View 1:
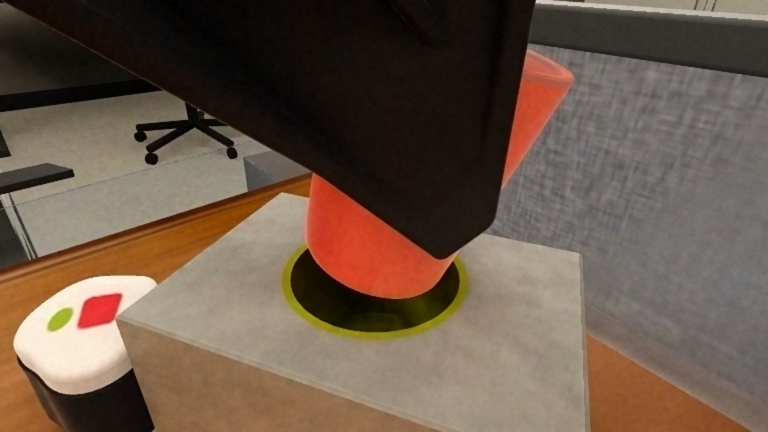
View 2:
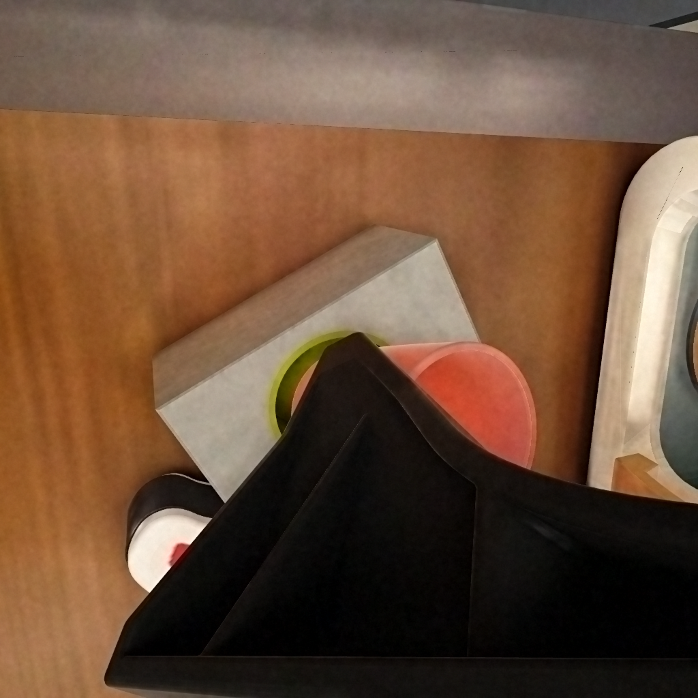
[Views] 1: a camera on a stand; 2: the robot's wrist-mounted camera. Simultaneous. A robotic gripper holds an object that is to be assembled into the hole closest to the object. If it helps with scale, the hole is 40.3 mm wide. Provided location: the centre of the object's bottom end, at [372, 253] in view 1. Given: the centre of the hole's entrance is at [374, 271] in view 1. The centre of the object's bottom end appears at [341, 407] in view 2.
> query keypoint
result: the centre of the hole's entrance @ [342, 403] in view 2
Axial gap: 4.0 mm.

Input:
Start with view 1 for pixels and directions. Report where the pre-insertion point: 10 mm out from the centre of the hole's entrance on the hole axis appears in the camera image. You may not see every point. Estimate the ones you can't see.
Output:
[375, 235]

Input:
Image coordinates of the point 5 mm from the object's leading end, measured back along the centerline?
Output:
[378, 236]

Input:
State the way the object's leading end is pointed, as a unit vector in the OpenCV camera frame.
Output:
[-0.30, 0.81, 0.50]

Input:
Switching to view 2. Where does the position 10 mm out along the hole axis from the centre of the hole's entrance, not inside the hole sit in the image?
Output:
[353, 416]

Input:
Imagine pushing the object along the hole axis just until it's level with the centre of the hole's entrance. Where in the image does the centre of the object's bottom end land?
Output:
[336, 402]

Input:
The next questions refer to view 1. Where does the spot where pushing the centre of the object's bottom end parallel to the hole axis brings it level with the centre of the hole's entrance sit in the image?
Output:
[372, 267]

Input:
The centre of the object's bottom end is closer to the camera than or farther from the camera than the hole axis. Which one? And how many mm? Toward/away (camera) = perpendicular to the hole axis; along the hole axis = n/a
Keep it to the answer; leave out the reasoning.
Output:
1.6 mm farther

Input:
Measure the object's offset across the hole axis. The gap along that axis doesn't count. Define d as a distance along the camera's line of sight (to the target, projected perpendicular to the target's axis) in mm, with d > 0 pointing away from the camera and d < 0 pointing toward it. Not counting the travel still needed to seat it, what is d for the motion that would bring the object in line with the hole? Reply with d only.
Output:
-1.6

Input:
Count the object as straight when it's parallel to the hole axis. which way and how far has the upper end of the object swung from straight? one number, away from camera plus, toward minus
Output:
-2°

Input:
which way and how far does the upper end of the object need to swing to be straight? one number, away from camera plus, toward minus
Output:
+2°

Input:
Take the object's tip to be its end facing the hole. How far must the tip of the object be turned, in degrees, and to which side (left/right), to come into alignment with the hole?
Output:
16 degrees, right

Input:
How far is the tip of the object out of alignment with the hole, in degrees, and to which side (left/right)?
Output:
16 degrees, left

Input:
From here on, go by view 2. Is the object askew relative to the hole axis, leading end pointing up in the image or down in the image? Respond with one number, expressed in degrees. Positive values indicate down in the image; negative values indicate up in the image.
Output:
10

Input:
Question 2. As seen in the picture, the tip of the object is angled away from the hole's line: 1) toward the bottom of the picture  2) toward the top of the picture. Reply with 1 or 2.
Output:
1

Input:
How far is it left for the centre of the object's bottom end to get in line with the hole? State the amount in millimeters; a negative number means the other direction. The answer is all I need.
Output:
-1.6
